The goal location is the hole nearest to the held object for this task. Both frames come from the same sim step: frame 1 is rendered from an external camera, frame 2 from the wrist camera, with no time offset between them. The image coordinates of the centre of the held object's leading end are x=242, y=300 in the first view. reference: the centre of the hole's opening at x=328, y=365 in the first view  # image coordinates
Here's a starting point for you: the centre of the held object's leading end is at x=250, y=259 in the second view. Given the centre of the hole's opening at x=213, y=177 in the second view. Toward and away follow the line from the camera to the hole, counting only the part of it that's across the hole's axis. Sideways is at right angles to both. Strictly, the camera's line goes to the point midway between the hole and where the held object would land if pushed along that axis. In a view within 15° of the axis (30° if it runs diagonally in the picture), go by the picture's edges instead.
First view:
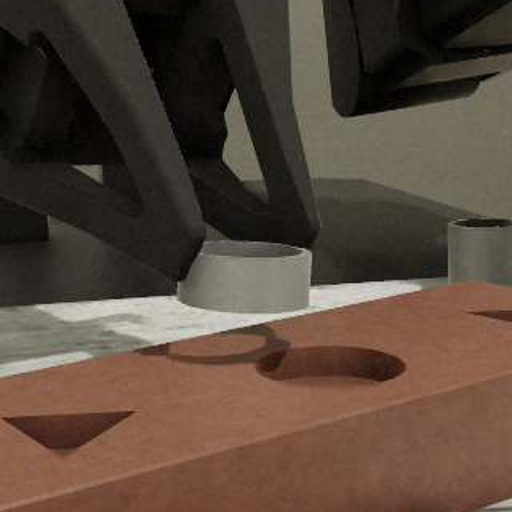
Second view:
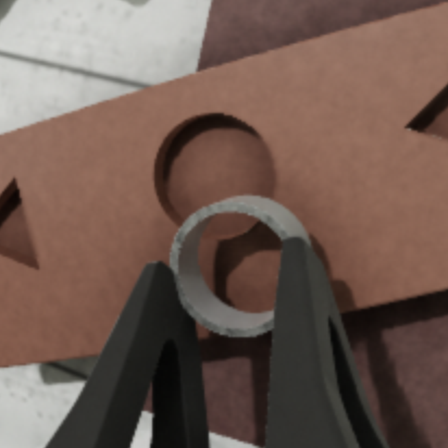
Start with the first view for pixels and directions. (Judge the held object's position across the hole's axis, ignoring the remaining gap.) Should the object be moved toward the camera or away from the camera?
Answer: toward the camera
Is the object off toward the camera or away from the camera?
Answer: away from the camera
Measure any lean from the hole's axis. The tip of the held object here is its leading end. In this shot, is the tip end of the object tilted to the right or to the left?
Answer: It's tilted to the left.
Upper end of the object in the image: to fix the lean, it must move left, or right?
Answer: left
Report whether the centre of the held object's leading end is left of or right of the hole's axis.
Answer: Left
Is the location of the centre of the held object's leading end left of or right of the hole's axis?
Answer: Left
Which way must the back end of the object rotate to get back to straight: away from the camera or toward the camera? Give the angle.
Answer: Toward the camera, 2.3°
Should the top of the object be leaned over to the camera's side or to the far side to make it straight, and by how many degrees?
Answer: To the camera's side, 2.3 degrees.
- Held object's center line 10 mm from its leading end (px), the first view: x=244, y=254
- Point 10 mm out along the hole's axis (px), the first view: x=327, y=316
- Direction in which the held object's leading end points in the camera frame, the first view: [-0.01, 0.99, 0.13]
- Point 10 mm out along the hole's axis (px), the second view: x=200, y=181
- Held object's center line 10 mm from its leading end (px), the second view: x=234, y=270
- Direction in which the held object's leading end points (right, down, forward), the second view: [0.31, -0.06, 0.95]
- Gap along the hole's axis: 11.2 mm
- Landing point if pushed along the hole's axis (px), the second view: x=261, y=248
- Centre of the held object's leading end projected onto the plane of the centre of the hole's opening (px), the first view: x=244, y=352
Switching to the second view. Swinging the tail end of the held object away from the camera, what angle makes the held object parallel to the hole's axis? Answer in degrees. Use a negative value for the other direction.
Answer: -4.5
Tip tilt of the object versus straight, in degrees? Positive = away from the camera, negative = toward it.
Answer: -4.5°
